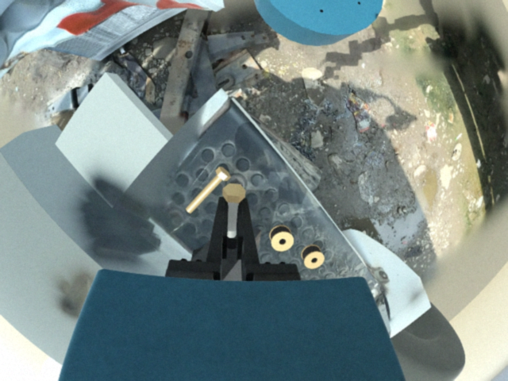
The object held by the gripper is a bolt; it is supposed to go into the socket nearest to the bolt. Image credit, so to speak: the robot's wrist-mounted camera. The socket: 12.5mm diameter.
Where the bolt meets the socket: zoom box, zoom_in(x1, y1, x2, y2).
zoom_in(180, 180, 280, 280)
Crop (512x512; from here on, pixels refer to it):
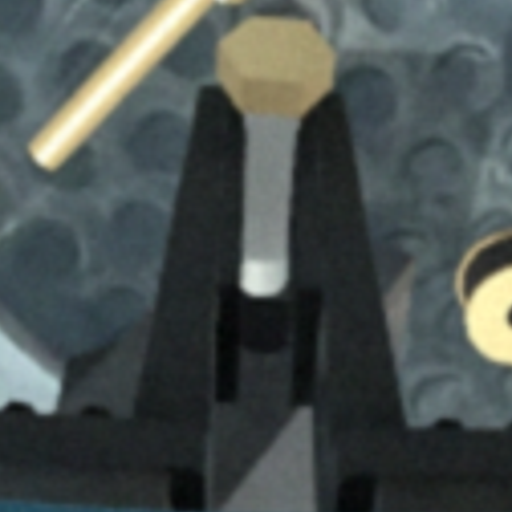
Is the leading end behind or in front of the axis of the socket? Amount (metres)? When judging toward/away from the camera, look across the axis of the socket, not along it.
In front, 0.0017 m
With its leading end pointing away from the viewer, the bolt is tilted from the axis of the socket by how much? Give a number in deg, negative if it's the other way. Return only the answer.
0
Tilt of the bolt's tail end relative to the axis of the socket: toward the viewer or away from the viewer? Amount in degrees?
0°
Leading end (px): [261, 278]
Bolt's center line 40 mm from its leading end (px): [274, 82]
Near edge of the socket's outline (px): [263, 353]
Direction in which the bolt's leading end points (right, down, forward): [-0.10, 0.79, 0.60]
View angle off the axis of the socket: 40°
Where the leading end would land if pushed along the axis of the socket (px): [260, 332]
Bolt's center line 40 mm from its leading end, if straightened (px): [268, 84]
